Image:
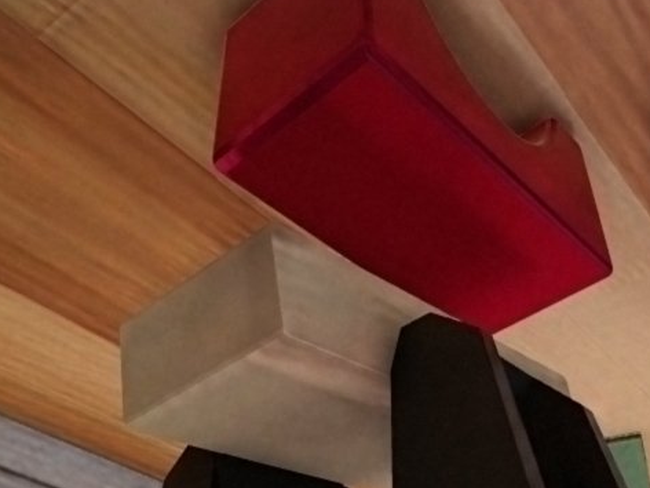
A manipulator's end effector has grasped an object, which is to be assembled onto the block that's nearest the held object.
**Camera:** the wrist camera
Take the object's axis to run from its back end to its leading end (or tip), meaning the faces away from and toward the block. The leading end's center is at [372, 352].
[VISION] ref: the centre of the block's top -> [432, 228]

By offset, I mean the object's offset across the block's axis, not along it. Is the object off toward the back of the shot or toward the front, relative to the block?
Toward the front
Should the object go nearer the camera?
No
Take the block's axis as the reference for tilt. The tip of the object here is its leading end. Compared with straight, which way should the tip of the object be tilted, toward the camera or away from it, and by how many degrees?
Away from the camera, 6.5°
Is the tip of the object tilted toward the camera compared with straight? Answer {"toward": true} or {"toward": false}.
{"toward": true}
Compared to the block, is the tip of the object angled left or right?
Left.
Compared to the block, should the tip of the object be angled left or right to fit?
Right.
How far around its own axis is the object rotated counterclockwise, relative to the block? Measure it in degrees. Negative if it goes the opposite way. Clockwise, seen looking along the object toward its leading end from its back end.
-0.3
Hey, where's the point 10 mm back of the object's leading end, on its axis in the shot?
[381, 422]
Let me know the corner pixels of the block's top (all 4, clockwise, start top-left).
[205, 170], [368, 39], [619, 277], [473, 349]
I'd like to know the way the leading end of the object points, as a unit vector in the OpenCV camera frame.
[-0.12, -0.87, 0.48]
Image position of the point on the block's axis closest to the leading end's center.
[445, 350]
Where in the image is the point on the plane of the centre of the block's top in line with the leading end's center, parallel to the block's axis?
[366, 230]
